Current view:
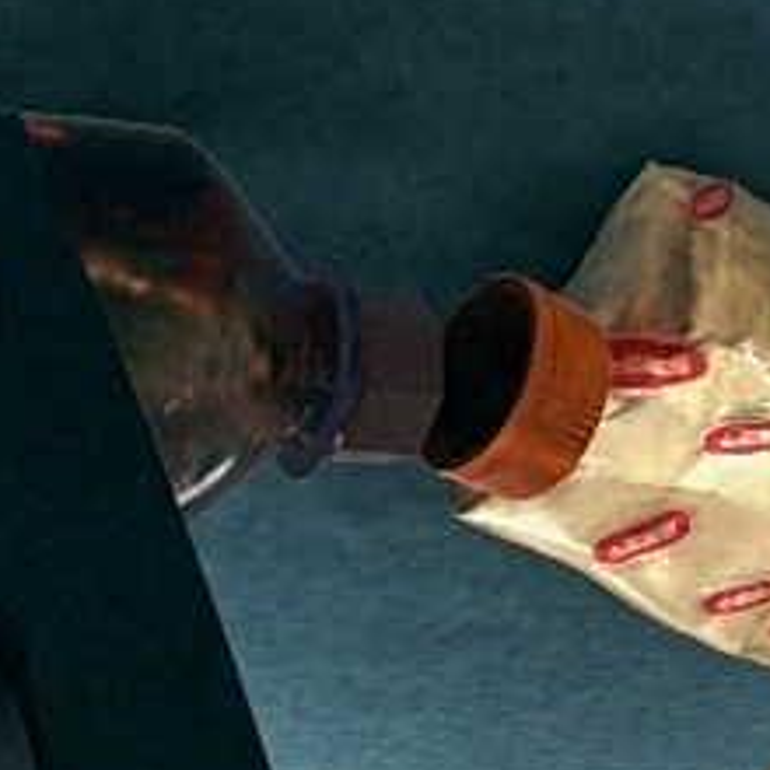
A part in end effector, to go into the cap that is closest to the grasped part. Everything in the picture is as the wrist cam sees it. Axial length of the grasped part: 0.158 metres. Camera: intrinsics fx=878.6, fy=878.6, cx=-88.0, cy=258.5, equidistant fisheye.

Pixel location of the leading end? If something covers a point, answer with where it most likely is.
[403, 379]
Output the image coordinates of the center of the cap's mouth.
[472, 371]
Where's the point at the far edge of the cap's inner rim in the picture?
[434, 355]
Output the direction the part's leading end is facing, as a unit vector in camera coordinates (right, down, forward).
[0.99, 0.13, -0.09]
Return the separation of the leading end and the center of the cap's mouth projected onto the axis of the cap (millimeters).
8 mm
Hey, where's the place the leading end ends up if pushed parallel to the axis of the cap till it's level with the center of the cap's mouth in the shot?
[447, 399]
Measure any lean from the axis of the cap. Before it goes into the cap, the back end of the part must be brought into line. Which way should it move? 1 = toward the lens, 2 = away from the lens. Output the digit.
2
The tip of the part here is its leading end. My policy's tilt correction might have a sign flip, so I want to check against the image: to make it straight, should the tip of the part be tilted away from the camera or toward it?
The tip should be tilted toward the camera.
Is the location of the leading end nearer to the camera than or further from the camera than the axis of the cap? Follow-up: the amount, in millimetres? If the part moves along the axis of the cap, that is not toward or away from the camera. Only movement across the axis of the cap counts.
further, 4 mm
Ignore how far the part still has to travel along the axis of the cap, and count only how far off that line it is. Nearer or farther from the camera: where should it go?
nearer
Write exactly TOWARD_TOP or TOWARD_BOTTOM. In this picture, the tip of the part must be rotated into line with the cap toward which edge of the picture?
TOWARD_BOTTOM
